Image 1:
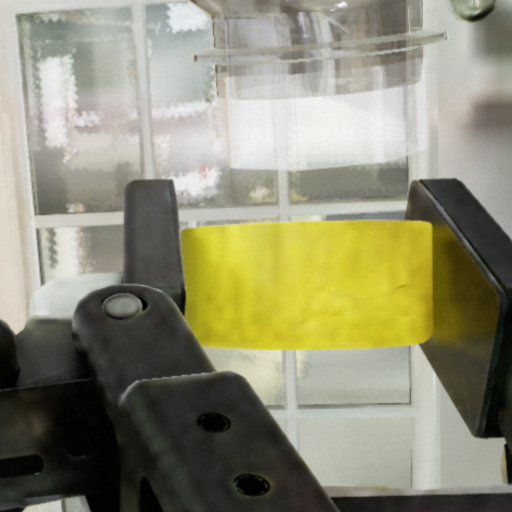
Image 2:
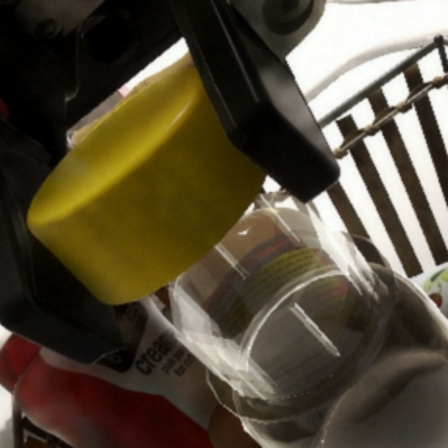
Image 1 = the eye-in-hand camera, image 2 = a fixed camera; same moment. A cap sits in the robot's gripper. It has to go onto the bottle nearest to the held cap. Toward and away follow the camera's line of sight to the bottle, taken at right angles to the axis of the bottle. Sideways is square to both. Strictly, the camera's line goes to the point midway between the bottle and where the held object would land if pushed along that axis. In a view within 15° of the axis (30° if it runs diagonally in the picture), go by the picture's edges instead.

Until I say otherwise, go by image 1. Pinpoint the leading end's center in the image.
(303,226)

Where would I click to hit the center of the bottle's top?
(320,155)

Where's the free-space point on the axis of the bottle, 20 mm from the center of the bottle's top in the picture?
(325,290)

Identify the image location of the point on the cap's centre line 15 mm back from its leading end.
(305,333)

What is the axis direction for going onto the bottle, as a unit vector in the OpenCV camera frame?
[-0.08, -0.97, -0.23]

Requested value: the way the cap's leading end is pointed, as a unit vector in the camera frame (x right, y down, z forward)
[-0.02, -1.00, -0.01]

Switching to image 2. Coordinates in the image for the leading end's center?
(183,218)

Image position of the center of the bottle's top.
(244,264)

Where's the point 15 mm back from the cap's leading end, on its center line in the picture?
(117,147)

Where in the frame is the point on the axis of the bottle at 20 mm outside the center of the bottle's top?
(165,181)

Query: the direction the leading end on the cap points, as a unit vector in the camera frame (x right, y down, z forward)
[0.61, 0.72, 0.33]

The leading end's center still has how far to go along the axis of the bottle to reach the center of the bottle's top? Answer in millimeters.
8.9 mm

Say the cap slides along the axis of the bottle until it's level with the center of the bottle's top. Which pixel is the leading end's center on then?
(216,252)

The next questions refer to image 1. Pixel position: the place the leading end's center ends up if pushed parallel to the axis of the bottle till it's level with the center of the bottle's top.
(300,163)

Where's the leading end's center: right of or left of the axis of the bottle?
Left

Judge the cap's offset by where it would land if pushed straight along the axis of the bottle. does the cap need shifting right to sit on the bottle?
yes

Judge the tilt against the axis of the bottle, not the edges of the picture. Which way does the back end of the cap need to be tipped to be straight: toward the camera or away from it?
The back end needs to be tipped away from the camera.

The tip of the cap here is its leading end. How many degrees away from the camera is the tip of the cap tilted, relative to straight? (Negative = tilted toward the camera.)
14°

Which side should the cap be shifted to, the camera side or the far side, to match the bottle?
The far side, 6.8 mm.

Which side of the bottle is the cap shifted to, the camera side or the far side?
The camera side, 6.8 mm.
